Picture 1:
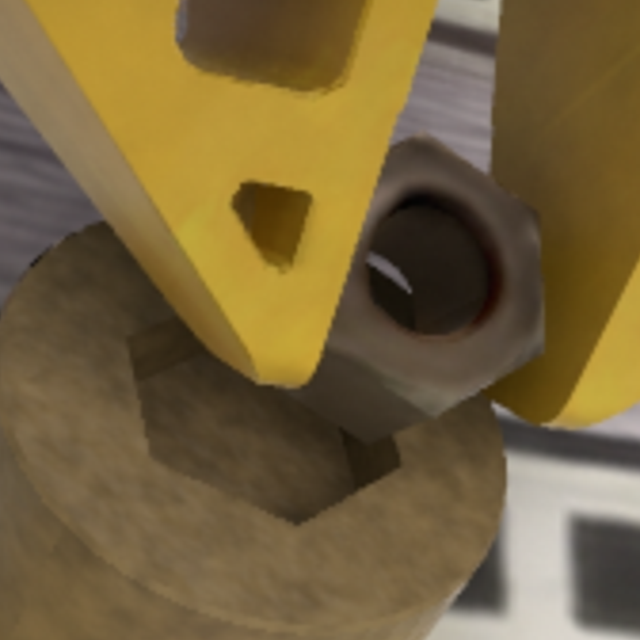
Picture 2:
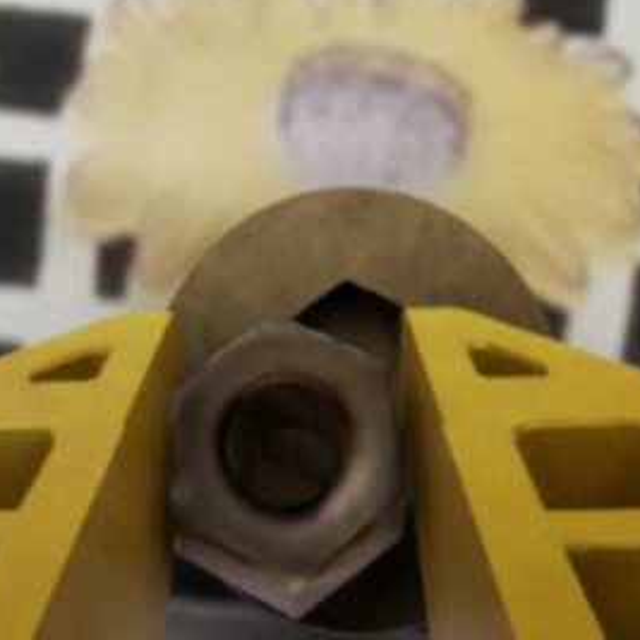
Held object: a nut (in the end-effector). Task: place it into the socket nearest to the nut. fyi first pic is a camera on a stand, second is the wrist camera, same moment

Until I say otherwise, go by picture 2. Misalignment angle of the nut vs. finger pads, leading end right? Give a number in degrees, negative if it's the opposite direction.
-1

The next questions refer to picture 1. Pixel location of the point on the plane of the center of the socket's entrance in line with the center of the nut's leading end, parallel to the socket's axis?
(334, 351)

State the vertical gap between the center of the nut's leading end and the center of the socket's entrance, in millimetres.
5 mm

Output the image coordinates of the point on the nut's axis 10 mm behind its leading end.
(416, 278)

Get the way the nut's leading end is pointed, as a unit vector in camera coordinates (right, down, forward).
[-0.53, 0.17, 0.83]

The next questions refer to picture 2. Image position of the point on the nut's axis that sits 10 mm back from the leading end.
(285, 450)

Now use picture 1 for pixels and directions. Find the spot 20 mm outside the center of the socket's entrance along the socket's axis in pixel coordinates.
(365, 223)

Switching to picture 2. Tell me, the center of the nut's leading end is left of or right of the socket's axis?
left

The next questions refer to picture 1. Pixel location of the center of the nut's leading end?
(358, 309)

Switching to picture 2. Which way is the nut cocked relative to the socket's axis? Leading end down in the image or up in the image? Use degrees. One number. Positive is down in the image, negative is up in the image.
27

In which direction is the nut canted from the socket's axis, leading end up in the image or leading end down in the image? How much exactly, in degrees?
down, 27 deg

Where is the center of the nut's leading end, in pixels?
(288, 483)

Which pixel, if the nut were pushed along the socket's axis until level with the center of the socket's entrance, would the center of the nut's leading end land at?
(289, 470)

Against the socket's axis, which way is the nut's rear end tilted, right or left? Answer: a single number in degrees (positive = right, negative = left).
-1

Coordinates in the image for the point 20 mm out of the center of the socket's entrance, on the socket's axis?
(370, 446)

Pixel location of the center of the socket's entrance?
(355, 401)

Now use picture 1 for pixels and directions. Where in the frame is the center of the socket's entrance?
(266, 402)

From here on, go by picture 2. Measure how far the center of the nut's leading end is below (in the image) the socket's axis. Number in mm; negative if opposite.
6

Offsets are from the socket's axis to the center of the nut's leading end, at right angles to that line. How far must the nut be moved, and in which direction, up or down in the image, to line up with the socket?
6 mm up

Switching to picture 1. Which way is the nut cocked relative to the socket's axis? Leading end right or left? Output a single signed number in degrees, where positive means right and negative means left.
-14
